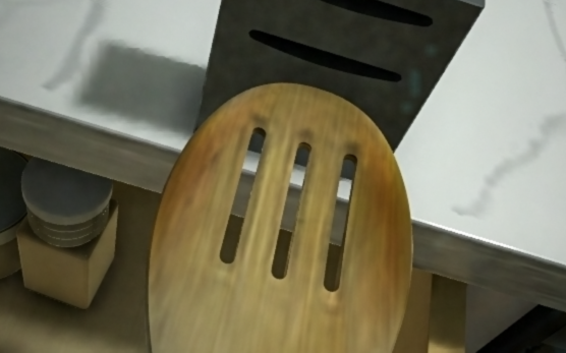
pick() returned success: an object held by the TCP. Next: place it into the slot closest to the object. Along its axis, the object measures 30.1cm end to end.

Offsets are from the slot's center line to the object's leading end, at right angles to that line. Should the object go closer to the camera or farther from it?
Farther

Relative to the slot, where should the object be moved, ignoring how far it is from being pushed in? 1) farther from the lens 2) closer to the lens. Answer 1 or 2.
1
